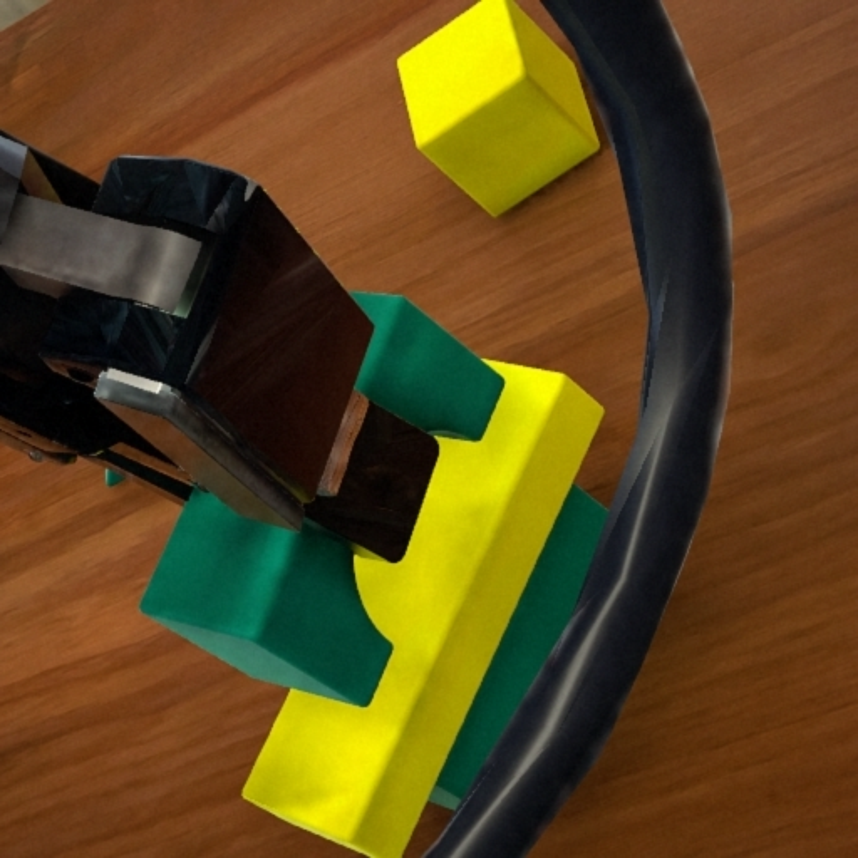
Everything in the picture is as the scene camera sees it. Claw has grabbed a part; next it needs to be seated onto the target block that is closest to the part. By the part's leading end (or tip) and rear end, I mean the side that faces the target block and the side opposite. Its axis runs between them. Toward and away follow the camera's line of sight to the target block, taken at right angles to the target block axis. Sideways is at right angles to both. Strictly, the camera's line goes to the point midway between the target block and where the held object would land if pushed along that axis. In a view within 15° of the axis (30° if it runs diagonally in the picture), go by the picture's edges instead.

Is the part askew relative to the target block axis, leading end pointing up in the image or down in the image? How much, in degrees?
0°

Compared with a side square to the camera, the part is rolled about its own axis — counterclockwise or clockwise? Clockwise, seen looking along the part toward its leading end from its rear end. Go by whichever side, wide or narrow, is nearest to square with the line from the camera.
counterclockwise

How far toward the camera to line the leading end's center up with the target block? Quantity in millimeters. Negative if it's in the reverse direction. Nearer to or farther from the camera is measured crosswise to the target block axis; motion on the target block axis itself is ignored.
-8

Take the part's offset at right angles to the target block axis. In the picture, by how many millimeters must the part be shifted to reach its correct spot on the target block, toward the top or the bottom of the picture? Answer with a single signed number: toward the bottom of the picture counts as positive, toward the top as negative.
+6 mm

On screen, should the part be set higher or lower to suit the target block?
lower

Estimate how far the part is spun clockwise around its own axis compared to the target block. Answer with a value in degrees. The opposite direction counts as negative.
-3

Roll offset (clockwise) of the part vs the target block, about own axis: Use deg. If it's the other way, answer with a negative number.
-3

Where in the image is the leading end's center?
[381, 530]

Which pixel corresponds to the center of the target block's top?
[400, 583]

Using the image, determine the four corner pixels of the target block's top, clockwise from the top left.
[448, 349], [566, 371], [348, 842], [235, 795]

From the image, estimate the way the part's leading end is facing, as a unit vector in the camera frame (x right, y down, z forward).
[0.59, 0.45, 0.67]

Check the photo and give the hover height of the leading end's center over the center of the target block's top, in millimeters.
19

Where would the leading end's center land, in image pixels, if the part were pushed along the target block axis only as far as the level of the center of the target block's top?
[447, 576]
